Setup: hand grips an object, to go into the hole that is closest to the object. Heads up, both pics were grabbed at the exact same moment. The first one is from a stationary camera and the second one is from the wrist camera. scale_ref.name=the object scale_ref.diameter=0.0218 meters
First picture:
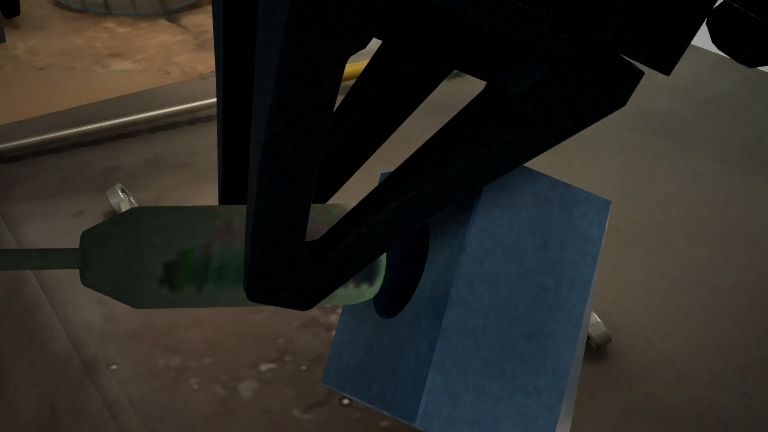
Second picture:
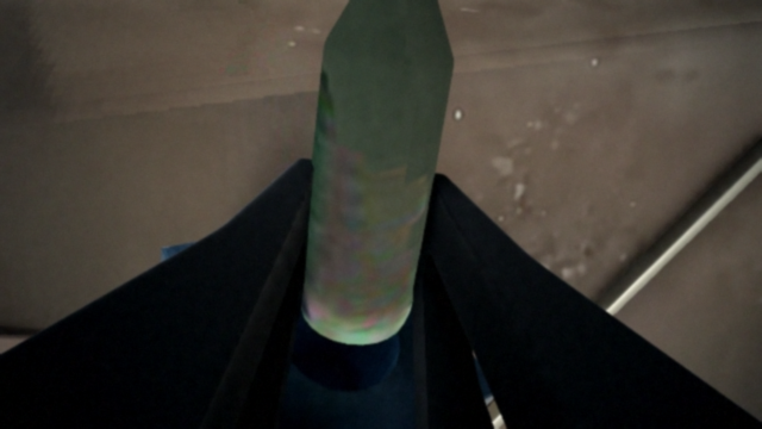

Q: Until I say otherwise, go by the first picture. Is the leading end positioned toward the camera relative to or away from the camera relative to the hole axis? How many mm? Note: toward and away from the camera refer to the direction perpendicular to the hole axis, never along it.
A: 0.1 mm away

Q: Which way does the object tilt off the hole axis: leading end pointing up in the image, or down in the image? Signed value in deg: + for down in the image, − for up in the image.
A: -18

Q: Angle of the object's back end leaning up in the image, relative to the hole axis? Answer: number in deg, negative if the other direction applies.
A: -18

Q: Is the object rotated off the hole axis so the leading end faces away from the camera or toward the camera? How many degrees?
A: 3 degrees away

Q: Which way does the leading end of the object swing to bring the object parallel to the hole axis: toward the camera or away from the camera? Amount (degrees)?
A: 3 degrees toward
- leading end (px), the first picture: (367, 253)
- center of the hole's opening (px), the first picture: (399, 264)
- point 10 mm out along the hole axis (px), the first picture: (359, 251)
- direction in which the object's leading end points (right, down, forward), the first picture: [0.90, 0.00, 0.43]
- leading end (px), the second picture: (353, 310)
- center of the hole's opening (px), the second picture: (341, 333)
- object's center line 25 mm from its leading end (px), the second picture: (369, 196)
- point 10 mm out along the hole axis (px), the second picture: (355, 304)
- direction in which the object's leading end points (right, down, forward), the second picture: [-0.13, 0.88, 0.46]
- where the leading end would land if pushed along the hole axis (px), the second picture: (342, 333)
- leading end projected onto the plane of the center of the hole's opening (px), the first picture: (399, 263)
